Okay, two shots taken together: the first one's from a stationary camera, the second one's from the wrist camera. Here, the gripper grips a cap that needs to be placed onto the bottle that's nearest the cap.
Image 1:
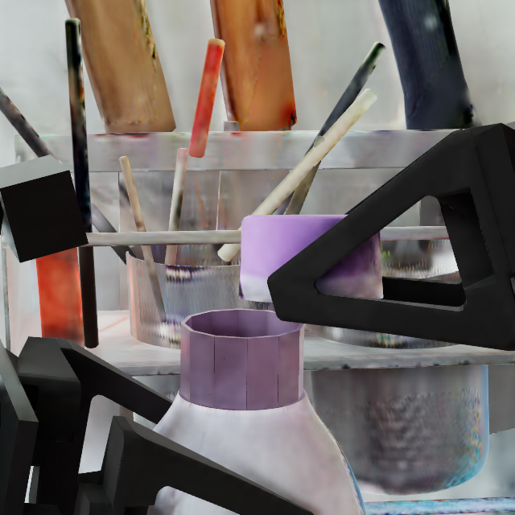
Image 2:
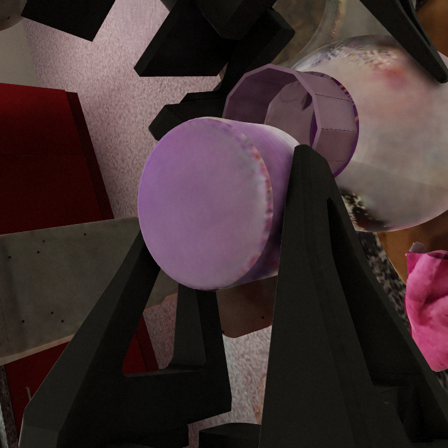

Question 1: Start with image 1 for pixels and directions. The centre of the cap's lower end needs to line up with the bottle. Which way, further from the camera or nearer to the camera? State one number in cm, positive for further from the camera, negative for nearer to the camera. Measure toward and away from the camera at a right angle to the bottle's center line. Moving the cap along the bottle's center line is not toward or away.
0.7
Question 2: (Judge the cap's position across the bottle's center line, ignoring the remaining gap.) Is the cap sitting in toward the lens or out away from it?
in
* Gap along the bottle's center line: 1.0 cm
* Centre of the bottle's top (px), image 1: (243, 322)
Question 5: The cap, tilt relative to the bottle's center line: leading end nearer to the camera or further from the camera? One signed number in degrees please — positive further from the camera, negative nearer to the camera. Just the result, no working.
-8.8
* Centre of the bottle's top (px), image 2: (266, 126)
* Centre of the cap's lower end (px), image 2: (250, 199)
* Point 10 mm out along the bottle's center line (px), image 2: (247, 125)
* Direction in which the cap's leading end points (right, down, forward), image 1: [0.00, 1.00, 0.04]
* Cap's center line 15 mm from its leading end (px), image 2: (224, 201)
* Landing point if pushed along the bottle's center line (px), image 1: (310, 328)
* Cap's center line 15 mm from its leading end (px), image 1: (310, 254)
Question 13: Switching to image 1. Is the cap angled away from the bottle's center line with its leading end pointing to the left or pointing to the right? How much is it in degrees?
Right, 1.0°
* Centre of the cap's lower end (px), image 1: (310, 298)
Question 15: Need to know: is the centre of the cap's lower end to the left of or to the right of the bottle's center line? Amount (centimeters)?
Right, 2.3 cm
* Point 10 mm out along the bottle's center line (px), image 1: (243, 294)
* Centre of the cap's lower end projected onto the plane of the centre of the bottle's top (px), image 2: (270, 197)
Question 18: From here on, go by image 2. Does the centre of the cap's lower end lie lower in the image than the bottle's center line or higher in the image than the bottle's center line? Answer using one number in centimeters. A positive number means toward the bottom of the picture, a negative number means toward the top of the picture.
2.4
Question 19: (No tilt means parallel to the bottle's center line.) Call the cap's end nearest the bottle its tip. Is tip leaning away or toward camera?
away
